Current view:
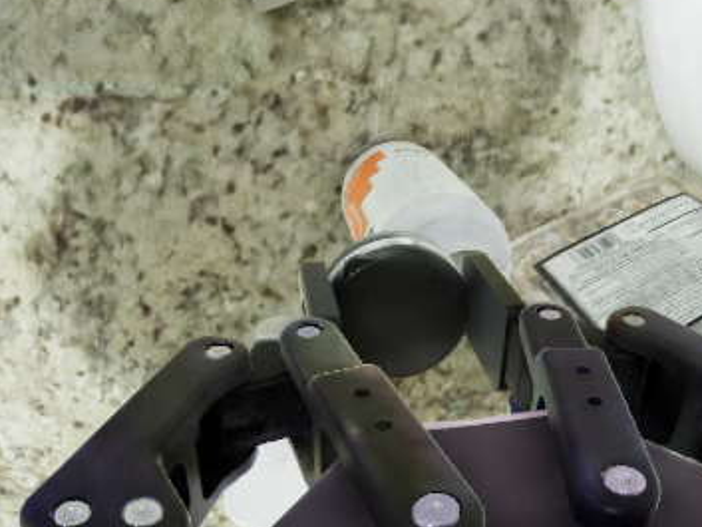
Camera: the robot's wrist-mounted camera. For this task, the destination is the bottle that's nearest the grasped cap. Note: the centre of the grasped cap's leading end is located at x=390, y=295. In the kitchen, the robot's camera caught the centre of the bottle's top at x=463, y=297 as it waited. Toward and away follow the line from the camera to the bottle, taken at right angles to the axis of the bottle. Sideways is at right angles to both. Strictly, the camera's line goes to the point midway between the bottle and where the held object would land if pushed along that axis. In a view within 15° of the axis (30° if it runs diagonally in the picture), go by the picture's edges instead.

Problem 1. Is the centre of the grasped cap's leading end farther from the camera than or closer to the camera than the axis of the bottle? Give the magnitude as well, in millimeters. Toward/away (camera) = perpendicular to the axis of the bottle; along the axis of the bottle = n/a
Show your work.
Leading end at x=390, y=295, bottle at x=463, y=297
Gap along the axis ≈ 9.7 mm
Pushed straight on, it lands at x=383, y=280
Its miss has a component of 54.0 px closer to the camera
Scale that way ≈ 2.84 px/mm
Offset = 54.0 / 2.84 = 19.0 mm
Answer: closer, 19.0 mm

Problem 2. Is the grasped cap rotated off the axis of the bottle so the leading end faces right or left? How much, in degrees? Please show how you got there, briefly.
Leading end at x=390, y=295
10 mm back along its center line: x=396, y=312
If it were straight, that would be at x=397, y=312
The difference has a component of 1.5 px left
At about 3.74 px/mm, that's 1.5 / 3.74 = 0.4 mm
Its rear end leans asin(0.4 / 10) = 2° that way, so its leading end points right
Answer: right, 2°
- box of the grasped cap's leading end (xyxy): [319, 229, 458, 354]
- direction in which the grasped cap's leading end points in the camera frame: [0.00, -0.37, 0.93]
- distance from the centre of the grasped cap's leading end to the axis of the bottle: 26.6 mm
